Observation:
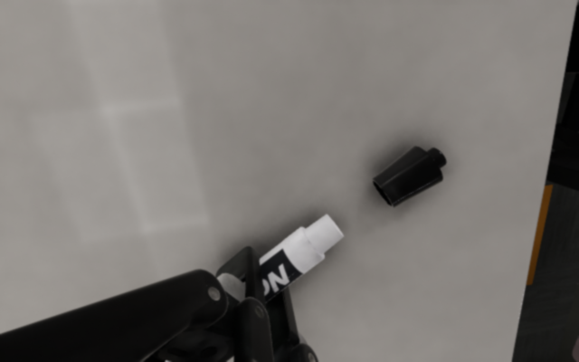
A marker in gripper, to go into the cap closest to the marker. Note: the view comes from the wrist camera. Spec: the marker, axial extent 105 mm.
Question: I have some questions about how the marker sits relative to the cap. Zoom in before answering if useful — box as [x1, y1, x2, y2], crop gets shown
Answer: [220, 110, 410, 300]
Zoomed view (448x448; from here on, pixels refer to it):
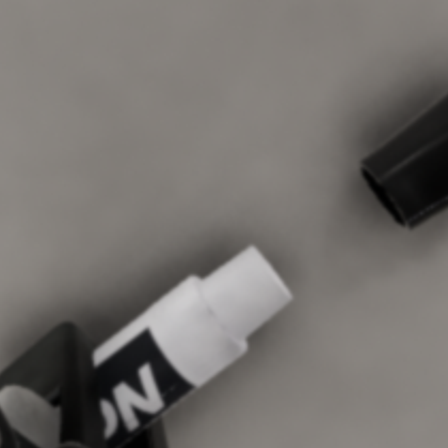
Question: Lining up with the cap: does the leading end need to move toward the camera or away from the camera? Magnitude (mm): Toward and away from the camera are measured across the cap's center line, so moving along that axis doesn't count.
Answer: Hard to tell from this view: somewhere between 2.0 mm toward and 10.0 mm away. A closer look or another angle would help.
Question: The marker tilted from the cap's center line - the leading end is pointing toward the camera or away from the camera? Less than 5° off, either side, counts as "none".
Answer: none
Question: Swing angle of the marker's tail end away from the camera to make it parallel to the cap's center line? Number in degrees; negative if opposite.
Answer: -1
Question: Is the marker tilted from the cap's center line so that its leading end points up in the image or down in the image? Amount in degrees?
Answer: 4° up
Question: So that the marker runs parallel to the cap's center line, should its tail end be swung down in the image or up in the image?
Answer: Up
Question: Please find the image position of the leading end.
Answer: (271, 271)
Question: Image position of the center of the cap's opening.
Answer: (382, 196)
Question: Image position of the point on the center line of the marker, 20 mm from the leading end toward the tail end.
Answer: (186, 337)
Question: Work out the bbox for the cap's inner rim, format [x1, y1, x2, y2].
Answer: [361, 167, 405, 226]
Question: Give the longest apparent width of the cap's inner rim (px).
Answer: 74
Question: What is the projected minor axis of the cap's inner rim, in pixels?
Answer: 10
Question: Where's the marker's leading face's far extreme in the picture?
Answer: (274, 270)
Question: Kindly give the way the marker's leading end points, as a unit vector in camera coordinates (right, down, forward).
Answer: [0.78, -0.62, -0.11]
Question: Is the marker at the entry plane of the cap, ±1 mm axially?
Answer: No
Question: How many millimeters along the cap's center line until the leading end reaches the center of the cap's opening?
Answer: 24.5 mm
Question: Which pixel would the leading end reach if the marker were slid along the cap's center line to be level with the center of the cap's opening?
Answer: (385, 196)
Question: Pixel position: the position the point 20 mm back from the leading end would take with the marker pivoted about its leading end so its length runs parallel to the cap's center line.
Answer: (182, 331)
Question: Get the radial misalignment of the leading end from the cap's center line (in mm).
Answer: 2.9
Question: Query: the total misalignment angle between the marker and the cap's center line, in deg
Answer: 4
